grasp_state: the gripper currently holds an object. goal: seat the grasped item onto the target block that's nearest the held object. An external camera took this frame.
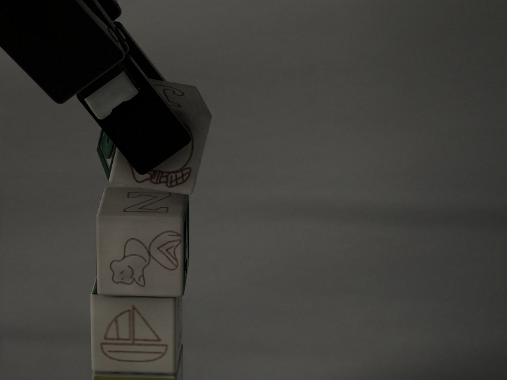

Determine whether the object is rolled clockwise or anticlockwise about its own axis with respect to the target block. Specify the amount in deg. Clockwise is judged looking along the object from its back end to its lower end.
Anticlockwise, 14°
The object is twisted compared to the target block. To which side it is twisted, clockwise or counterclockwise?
Counterclockwise
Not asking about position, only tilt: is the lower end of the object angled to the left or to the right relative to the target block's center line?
Left
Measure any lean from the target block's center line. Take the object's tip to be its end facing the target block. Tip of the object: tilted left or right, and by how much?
Left by 13°
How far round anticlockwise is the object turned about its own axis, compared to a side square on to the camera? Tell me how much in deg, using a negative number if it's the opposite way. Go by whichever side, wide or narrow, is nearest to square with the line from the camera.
14
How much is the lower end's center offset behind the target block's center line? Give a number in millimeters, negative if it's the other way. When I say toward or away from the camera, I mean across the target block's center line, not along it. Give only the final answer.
-0.4
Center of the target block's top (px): [143, 201]
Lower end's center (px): [143, 173]
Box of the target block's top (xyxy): [94, 185, 189, 217]
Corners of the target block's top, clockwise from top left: [103, 185], [189, 187], [184, 217], [94, 215]
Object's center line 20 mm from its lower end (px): [156, 120]
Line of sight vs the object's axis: 70°
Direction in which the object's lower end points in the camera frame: [-0.24, 0.91, 0.33]
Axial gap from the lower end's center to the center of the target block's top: 10.5 mm
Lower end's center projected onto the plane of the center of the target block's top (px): [143, 201]
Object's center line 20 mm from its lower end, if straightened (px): [143, 119]
